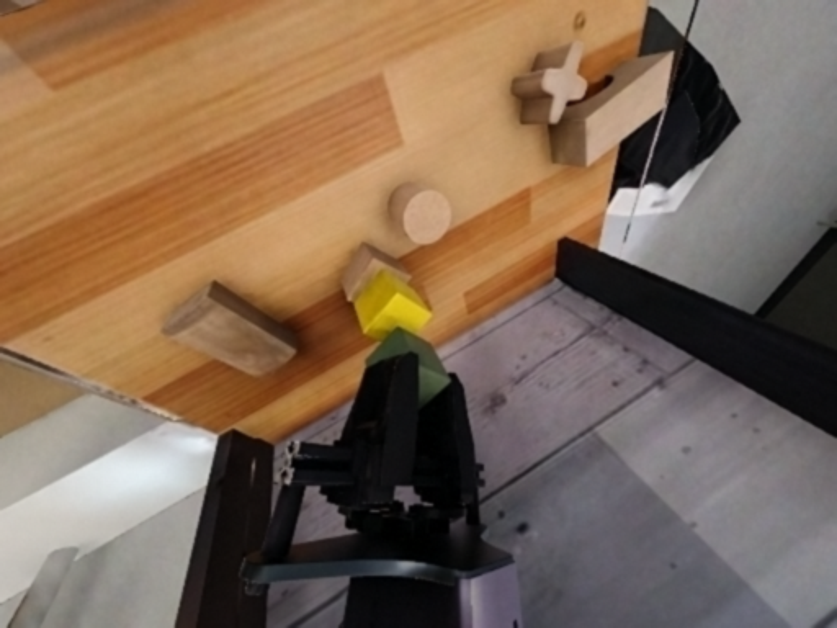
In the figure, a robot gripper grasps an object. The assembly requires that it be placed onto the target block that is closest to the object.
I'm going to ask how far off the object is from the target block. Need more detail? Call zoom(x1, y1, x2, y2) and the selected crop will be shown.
zoom(290, 220, 470, 400)
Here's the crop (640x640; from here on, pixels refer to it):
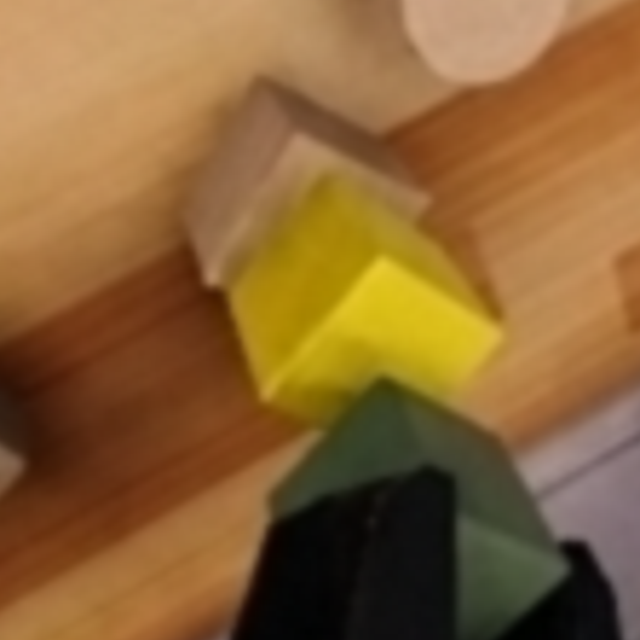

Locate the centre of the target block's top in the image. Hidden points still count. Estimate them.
(390, 369)

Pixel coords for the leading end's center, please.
(386, 466)

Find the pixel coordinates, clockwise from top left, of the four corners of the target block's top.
(381, 254), (510, 335), (397, 464), (259, 406)

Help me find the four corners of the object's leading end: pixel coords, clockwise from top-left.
(383, 368), (503, 435), (388, 548), (261, 498)

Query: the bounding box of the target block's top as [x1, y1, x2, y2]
[259, 254, 510, 464]

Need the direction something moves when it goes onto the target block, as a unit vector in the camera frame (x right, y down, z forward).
[-0.39, -0.55, 0.74]

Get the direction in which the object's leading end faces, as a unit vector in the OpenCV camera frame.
[-0.31, -0.58, 0.76]

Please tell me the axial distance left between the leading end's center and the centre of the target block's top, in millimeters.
3.7

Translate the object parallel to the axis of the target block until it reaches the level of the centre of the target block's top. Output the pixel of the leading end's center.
(378, 450)

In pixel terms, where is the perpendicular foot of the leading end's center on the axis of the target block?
(399, 384)

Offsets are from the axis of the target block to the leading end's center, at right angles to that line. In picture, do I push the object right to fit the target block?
Yes

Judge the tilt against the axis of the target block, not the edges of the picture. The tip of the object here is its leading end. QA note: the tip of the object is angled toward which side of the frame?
Right

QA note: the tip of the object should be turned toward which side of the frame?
Left

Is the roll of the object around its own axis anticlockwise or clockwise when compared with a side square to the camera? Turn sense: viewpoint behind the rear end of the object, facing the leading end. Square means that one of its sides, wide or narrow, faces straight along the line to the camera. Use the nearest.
anticlockwise

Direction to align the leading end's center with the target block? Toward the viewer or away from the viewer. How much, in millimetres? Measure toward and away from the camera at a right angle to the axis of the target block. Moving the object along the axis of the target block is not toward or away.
13.9 mm toward

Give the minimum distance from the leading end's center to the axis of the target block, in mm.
15.8
